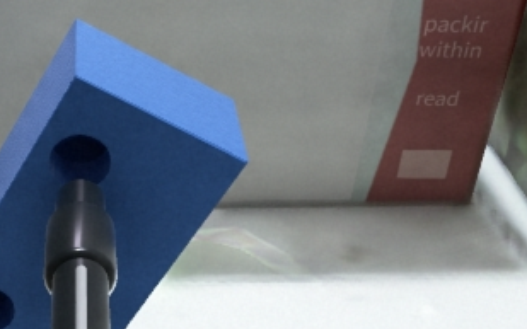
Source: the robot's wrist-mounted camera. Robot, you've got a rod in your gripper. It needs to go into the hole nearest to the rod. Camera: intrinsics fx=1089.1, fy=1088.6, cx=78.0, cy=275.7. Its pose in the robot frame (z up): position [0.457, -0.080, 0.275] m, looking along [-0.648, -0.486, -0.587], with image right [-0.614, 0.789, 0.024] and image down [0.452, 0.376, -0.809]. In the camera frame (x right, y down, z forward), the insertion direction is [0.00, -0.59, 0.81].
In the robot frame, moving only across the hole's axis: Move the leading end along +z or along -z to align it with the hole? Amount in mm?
6.4 mm +z

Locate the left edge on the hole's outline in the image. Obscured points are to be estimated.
[48, 162]

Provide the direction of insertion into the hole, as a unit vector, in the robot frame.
[-0.79, -0.61, 0.00]

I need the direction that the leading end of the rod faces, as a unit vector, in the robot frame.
[-0.79, -0.61, -0.03]

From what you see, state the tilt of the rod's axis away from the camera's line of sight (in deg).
30

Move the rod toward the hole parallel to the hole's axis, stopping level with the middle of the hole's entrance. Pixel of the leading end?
[80, 182]

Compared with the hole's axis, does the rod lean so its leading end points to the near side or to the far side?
far side

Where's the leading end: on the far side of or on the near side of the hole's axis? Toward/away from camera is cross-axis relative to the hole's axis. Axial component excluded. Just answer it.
far side

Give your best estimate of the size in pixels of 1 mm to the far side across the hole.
3.2

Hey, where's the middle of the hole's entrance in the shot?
[79, 162]

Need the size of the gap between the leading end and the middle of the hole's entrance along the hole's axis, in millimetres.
8.5

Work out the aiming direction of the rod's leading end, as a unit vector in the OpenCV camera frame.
[0.00, -0.56, 0.83]

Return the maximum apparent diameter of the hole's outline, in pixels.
62

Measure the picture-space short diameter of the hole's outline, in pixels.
54

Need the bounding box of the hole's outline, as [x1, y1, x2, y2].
[49, 135, 110, 188]

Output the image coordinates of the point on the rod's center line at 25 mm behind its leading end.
[80, 248]
